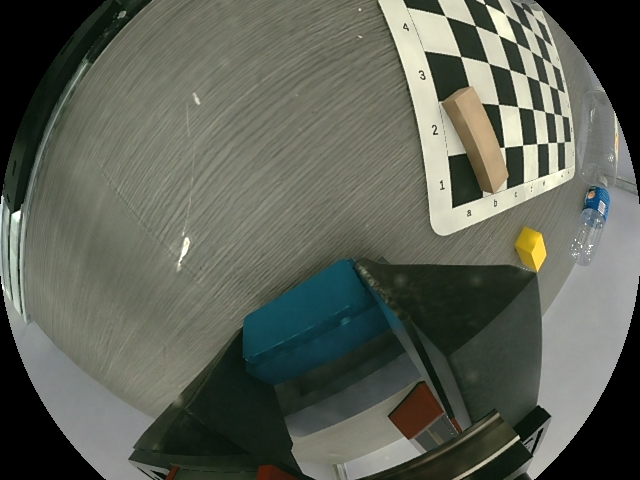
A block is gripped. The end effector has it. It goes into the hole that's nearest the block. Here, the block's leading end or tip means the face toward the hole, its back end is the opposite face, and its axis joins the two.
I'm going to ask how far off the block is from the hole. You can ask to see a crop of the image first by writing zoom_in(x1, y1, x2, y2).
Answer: zoom_in(220, 210, 450, 440)
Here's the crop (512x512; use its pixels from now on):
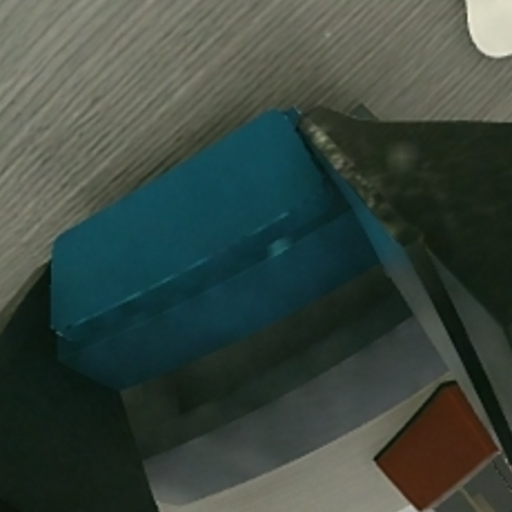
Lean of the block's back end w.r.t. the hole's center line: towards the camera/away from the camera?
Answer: towards
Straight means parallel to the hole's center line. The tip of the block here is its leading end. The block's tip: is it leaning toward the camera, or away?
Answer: away
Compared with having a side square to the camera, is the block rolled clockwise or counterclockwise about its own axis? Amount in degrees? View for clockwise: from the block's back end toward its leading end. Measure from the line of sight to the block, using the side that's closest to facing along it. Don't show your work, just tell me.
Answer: clockwise, 23°
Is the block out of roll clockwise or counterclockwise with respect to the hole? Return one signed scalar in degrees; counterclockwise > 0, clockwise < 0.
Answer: -1
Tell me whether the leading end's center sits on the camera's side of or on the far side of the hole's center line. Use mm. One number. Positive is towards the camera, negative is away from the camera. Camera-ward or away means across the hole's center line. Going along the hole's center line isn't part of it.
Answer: 0.9
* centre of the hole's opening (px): [245, 317]
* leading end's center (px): [227, 278]
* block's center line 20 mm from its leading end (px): [177, 231]
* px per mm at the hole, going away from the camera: 3.0
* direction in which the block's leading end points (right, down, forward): [0.48, 0.72, 0.50]
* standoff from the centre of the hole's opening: 12.9 mm
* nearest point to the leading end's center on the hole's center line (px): [211, 292]
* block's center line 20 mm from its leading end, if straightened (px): [168, 228]
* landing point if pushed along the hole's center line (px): [259, 304]
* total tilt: 9°
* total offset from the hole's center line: 4.6 mm
